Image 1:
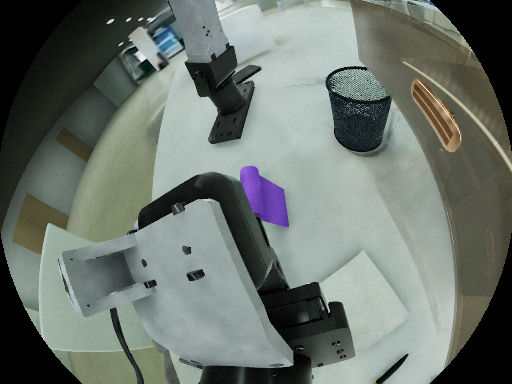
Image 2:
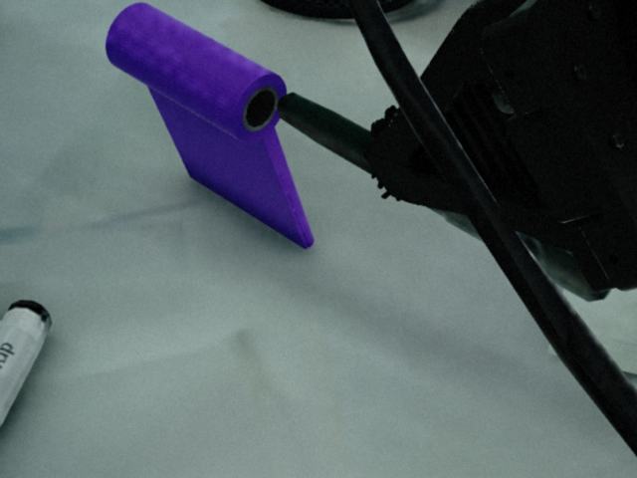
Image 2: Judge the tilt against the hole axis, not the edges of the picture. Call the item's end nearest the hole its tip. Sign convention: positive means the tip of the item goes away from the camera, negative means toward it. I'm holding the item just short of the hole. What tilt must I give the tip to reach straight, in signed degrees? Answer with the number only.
14
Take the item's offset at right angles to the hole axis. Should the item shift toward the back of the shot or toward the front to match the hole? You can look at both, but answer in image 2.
Toward the front
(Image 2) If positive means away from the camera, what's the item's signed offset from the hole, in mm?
+3 mm
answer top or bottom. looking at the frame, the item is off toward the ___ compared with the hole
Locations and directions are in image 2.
top
